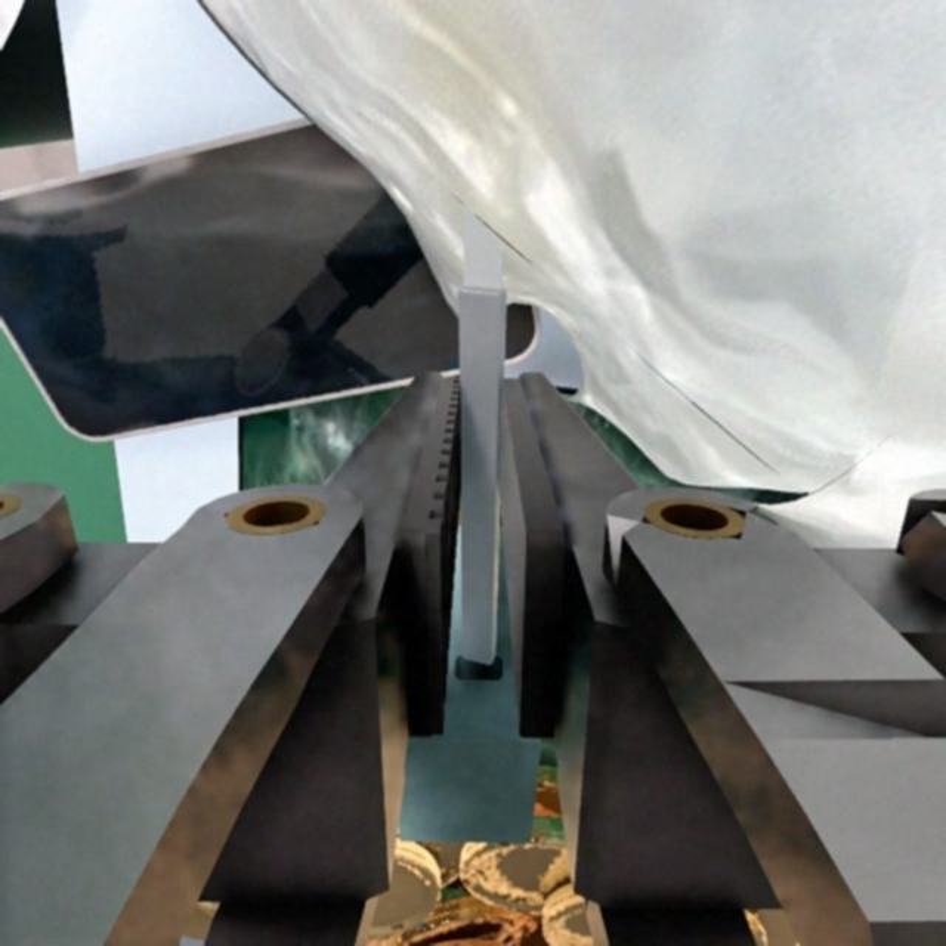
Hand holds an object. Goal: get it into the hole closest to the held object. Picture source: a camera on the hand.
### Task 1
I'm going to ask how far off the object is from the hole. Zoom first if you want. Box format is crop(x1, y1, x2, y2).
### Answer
crop(390, 560, 550, 720)
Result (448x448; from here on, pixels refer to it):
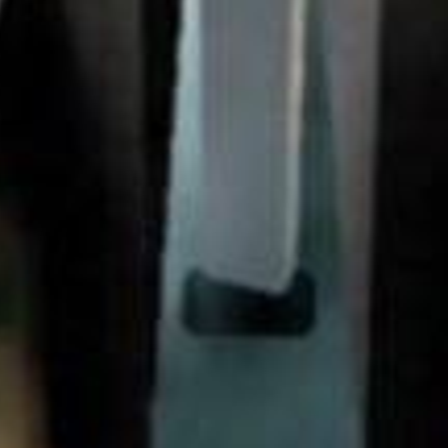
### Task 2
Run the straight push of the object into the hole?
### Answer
Not yet. Twist the object 17 deg counterclockwise, as seen from its tail end. Then push it straight in.
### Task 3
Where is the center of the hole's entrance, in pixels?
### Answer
(248,300)
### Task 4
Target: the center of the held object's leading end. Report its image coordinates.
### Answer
(248,273)
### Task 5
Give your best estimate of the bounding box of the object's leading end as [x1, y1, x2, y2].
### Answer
[202, 248, 294, 298]
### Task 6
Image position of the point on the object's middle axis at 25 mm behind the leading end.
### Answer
(250,36)
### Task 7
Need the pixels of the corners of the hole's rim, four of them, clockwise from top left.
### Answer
(182,265), (314,267), (317,338), (179,336)
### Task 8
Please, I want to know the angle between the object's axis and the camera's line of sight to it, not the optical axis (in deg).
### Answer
41 deg
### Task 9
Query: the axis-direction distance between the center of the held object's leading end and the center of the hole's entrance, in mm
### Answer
3.3 mm
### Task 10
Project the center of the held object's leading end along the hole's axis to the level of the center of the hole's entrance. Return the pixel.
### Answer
(247,301)
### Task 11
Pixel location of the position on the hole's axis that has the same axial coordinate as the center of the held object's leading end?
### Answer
(249,272)
